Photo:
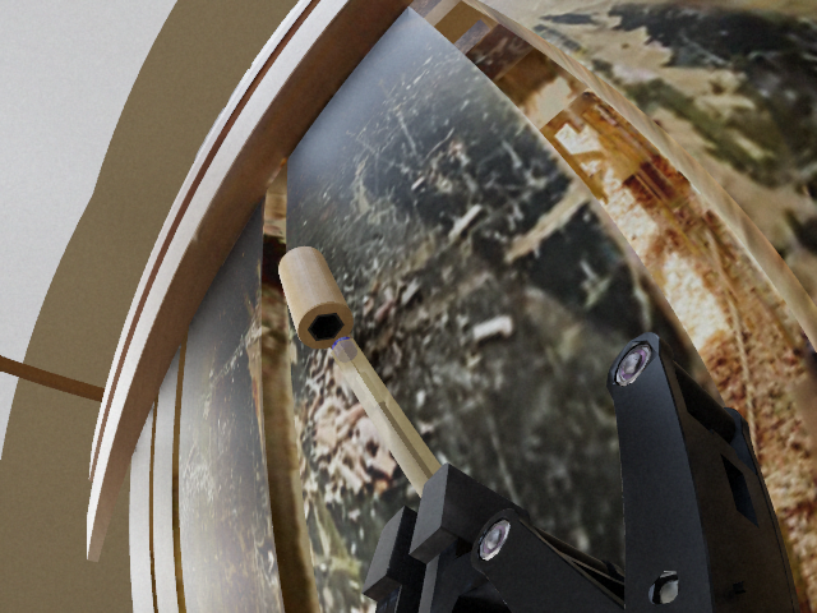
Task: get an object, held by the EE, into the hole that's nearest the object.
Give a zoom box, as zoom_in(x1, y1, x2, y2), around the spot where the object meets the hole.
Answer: zoom_in(260, 240, 450, 430)
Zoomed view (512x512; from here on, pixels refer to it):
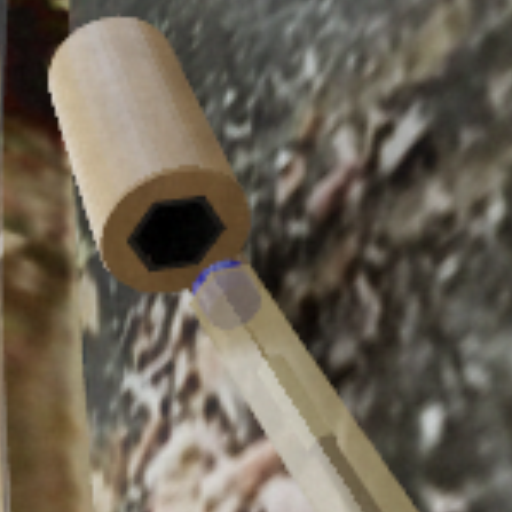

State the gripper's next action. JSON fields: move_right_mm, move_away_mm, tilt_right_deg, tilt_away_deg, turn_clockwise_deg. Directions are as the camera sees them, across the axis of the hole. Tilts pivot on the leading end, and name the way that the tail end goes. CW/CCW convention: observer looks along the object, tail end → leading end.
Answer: {"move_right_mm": -2.1, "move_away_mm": 6.1, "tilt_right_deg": -6, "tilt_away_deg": -3, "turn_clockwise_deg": 0}

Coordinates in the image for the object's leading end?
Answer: x=218, y=281

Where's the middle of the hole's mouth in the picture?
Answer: x=176, y=234

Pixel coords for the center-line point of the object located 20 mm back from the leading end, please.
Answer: x=312, y=429

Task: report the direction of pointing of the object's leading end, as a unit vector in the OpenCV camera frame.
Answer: [-0.50, -0.57, 0.66]

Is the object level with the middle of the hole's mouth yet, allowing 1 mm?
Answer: No

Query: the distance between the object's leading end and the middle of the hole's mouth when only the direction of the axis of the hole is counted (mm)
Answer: 15.5 mm

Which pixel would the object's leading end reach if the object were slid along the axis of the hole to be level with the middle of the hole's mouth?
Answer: x=177, y=187

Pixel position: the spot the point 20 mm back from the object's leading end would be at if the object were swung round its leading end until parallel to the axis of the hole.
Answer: x=288, y=434

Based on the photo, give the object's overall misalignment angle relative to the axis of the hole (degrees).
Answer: 6 degrees
